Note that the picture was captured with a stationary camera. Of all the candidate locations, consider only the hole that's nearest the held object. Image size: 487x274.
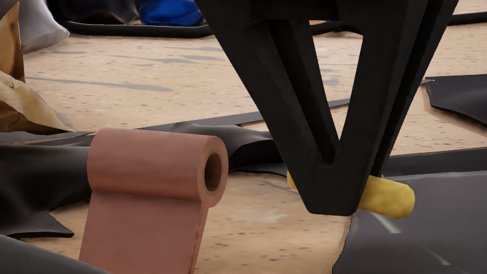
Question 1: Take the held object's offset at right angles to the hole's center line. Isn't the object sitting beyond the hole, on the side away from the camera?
Yes
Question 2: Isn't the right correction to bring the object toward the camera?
Yes
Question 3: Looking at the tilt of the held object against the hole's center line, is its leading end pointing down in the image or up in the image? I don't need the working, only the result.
up
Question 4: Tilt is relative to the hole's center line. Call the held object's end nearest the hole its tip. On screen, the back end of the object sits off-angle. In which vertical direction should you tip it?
Up
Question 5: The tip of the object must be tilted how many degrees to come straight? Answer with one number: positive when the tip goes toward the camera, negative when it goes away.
-2°
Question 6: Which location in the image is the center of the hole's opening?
(213, 172)
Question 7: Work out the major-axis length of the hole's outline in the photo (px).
40
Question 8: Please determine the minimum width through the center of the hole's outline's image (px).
17
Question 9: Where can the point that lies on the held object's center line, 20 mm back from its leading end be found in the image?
(351, 188)
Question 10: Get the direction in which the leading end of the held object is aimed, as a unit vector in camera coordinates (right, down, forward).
[-0.90, -0.24, 0.38]
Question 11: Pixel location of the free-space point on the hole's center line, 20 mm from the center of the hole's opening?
(273, 177)
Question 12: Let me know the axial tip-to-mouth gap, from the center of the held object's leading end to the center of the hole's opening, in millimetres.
24.6
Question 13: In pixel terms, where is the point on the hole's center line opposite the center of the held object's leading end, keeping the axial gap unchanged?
(287, 179)
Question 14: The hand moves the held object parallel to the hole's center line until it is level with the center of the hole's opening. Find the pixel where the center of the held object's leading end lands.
(216, 165)
